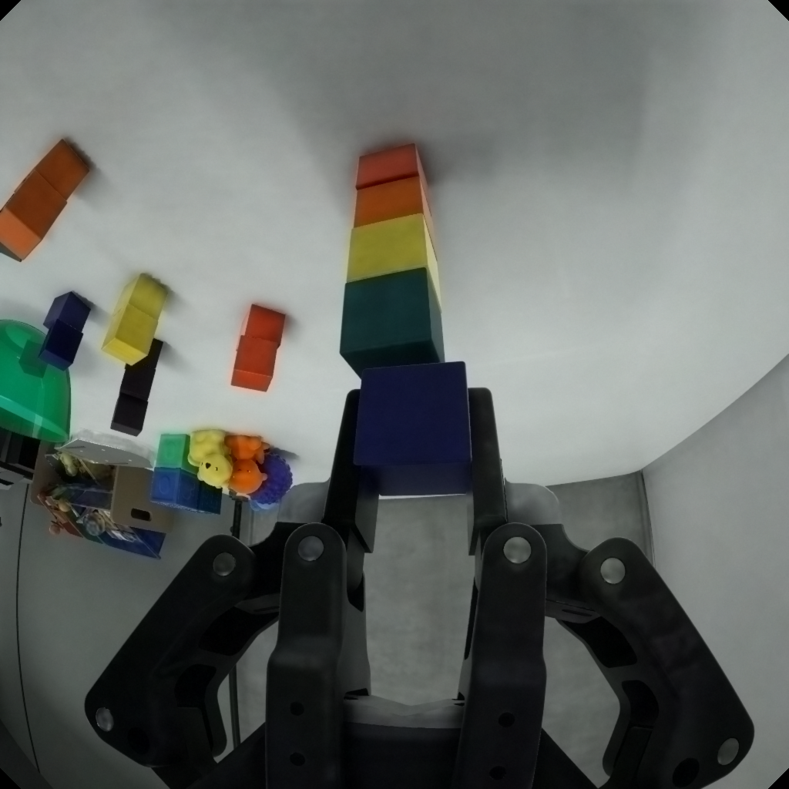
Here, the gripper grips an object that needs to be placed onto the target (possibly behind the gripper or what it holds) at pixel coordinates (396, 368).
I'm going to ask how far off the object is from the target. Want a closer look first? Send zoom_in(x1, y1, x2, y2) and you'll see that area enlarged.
zoom_in(300, 270, 540, 510)
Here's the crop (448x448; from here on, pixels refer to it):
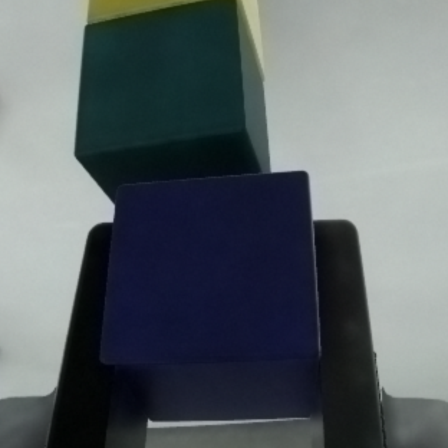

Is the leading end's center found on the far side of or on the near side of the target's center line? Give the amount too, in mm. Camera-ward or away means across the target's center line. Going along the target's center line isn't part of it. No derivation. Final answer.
2.9 mm to the near side

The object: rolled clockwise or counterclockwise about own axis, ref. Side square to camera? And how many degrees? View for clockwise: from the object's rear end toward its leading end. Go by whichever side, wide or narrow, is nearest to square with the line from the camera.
9° counterclockwise

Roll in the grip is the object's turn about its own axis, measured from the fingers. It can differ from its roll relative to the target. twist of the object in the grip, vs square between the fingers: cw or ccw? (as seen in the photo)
ccw

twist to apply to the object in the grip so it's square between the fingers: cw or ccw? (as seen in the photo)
cw

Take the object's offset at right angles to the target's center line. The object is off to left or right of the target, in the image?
Right

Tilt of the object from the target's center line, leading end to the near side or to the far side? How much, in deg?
7° to the far side

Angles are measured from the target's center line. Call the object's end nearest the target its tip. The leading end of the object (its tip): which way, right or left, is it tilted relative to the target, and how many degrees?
Right, 3°

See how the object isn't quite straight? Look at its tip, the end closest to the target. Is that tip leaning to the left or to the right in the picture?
Right

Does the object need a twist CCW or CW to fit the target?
It needs a 4° twist CCW.

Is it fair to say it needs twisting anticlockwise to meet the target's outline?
Yes
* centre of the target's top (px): [180, 184]
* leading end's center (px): [224, 225]
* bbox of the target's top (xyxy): [70, 128, 275, 227]
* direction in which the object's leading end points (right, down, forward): [0.04, -0.85, 0.52]

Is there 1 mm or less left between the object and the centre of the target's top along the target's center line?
no
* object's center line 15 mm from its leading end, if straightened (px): [228, 325]
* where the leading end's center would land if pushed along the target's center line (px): [222, 174]
